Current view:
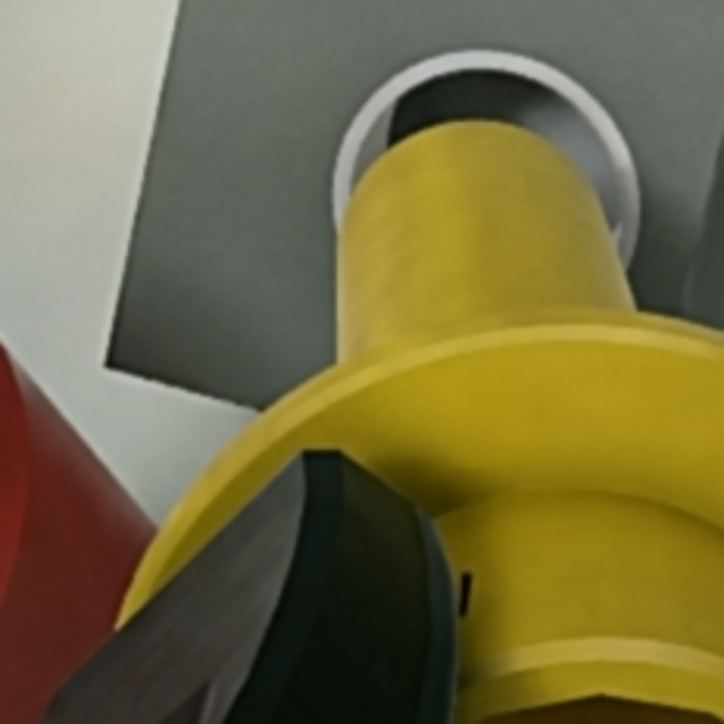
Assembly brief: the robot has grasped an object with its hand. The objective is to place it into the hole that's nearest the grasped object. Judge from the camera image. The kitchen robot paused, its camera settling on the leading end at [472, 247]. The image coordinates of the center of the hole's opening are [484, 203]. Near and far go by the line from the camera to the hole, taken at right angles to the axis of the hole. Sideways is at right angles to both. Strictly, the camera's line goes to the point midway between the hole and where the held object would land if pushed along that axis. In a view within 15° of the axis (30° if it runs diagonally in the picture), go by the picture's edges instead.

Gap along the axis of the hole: 8.6 mm
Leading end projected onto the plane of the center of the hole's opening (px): [489, 215]
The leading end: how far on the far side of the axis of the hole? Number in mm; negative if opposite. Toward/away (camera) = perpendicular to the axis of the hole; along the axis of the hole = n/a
0.7
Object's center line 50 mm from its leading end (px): [531, 595]
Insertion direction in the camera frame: [0.16, -0.10, 0.98]
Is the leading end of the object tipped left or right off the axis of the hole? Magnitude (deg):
Left, 13 deg
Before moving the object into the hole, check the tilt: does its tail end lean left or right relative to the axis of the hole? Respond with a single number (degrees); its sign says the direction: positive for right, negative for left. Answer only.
13
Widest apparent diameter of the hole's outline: 278 px
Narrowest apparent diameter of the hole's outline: 264 px
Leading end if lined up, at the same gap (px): [467, 234]
